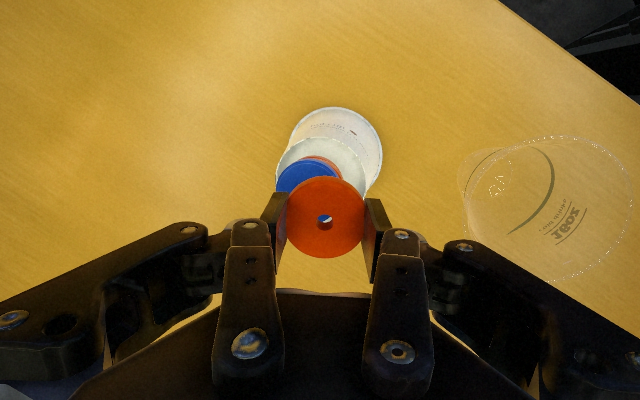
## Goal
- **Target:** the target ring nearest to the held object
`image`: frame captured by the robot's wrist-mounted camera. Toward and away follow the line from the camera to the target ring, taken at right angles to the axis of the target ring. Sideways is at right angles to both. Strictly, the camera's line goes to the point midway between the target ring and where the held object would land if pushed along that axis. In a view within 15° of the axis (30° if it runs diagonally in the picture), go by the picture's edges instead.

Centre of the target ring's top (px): x=307, y=194
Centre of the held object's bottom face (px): x=325, y=213
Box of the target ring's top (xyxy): [275, 161, 340, 224]
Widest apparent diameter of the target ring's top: 66 px
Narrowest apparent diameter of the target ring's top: 62 px
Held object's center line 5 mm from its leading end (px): x=324, y=218
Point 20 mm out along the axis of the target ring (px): x=301, y=204
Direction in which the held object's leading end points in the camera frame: [0.03, -0.36, 0.93]
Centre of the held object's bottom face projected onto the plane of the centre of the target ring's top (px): x=331, y=194
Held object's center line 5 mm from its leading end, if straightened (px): x=323, y=217
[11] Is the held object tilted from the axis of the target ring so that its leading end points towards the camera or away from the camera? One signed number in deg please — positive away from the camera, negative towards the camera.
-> -2
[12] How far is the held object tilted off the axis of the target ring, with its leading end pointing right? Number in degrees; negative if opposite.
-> -7
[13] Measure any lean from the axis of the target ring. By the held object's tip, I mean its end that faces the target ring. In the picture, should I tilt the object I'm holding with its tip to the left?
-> No
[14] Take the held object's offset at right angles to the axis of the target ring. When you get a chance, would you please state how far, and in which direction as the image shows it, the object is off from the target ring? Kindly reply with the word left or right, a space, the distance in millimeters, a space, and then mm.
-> right 12.2 mm
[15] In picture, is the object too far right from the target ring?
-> Yes
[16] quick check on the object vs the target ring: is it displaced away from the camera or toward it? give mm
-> toward the camera, 6.0 mm
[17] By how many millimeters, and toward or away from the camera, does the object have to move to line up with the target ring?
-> 6.0 mm away from the camera.
